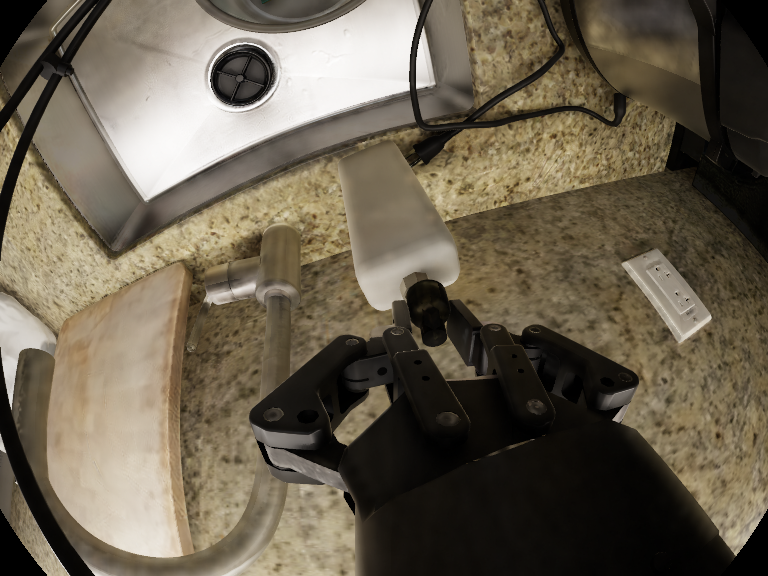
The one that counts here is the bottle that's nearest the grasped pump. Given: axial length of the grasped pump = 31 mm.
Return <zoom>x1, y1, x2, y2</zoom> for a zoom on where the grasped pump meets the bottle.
<zoom>380, 260, 490, 370</zoom>
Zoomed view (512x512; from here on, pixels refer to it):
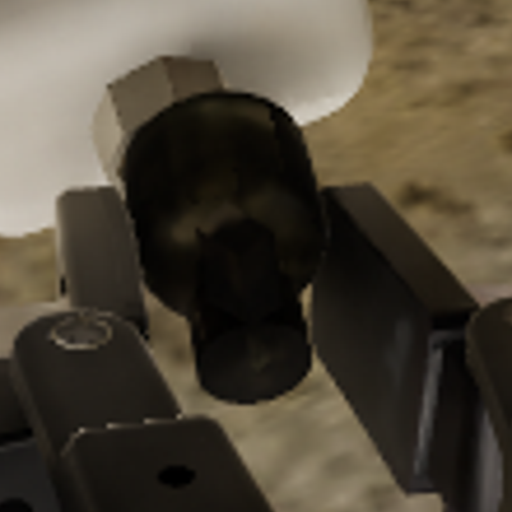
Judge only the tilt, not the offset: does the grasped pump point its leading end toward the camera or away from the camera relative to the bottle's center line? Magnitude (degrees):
Away, 5°
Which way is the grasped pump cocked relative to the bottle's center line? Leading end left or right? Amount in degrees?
Right, 6°
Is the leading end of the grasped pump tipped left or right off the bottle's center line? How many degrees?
Right, 6°
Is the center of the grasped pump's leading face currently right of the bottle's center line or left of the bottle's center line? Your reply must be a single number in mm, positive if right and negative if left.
3.9
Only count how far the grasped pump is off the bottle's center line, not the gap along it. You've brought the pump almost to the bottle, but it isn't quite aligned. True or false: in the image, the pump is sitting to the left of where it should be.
False
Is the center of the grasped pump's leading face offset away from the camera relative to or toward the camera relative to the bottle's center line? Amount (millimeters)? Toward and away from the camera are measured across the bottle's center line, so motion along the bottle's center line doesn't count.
Toward, 3.9 mm
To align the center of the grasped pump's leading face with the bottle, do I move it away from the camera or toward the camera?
Away
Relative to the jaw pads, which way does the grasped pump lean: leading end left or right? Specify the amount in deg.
0°
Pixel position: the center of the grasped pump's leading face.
(215, 167)
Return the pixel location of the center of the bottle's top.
(179, 159)
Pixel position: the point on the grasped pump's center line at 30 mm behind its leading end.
(254, 364)
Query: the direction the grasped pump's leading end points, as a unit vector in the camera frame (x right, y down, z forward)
[-0.05, -0.69, 0.72]
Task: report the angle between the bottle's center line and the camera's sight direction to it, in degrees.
51°
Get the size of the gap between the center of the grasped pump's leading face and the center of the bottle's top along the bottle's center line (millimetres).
6.2 mm
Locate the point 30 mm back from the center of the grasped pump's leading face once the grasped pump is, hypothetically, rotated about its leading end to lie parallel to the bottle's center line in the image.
(287, 368)
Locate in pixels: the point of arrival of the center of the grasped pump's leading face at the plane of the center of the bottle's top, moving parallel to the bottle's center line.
(201, 130)
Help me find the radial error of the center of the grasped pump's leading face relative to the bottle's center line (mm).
5.5 mm
